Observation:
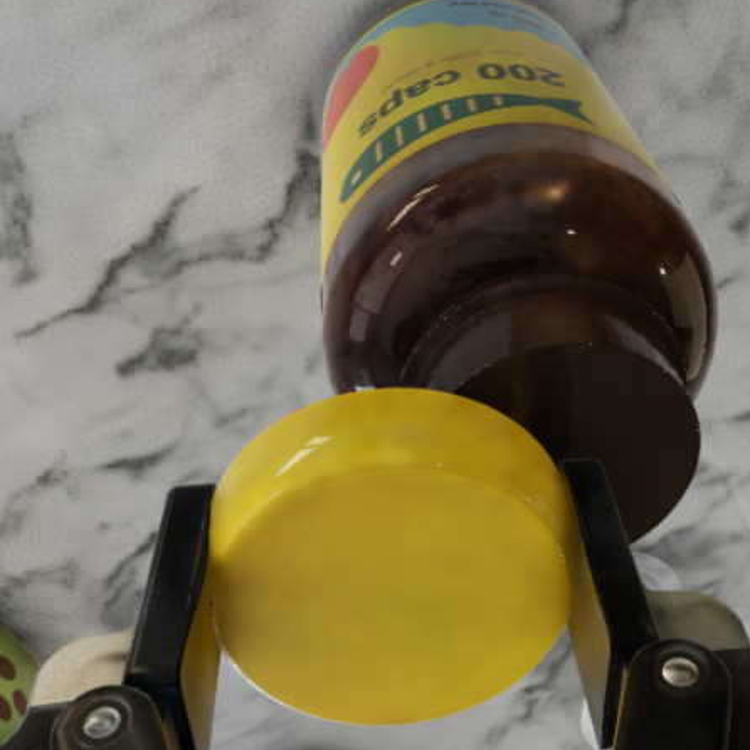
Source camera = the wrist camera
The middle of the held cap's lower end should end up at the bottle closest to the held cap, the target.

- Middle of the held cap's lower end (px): [390, 533]
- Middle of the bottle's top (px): [560, 463]
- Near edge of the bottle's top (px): [544, 344]
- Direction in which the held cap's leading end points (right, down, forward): [-0.10, -0.47, 0.88]
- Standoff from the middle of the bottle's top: 12.5 mm
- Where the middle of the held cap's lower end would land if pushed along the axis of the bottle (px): [386, 480]
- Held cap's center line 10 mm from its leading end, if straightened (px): [394, 581]
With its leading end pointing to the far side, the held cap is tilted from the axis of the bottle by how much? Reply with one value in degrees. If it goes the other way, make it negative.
0.6
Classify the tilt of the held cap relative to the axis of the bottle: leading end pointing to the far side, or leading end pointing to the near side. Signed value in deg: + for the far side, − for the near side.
0.6
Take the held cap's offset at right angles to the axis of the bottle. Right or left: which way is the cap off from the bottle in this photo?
It's off to the left.
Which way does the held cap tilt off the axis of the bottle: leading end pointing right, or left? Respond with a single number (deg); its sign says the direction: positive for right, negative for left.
0.6
